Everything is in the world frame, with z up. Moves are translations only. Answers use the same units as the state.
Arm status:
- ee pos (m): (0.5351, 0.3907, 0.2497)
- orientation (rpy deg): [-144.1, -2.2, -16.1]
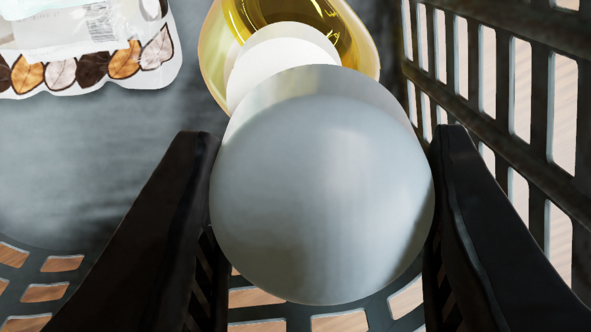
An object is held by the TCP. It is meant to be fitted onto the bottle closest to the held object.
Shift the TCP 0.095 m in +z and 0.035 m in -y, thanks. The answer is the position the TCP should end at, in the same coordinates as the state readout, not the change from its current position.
(0.5351, 0.3557, 0.3447)
